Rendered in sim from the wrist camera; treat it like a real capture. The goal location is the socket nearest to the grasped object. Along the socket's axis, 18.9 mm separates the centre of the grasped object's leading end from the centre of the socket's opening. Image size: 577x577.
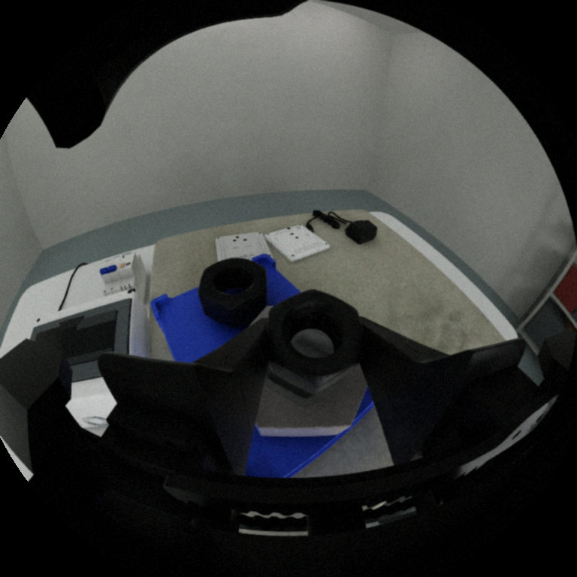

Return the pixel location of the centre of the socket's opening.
[303, 359]

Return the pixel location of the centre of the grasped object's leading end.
[310, 351]

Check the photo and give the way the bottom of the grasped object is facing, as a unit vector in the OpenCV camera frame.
[0.00, 0.58, 0.81]

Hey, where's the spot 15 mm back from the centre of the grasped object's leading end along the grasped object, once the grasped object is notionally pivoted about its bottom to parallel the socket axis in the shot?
[315, 336]

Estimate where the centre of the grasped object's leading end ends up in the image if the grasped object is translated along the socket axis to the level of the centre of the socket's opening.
[305, 366]

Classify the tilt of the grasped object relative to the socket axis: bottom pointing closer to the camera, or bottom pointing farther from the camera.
Farther

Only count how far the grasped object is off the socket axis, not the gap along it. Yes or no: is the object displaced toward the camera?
Yes

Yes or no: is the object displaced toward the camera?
Yes

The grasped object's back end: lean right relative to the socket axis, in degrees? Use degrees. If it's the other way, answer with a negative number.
-1

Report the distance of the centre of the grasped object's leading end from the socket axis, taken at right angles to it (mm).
5

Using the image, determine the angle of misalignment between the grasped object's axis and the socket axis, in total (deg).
11
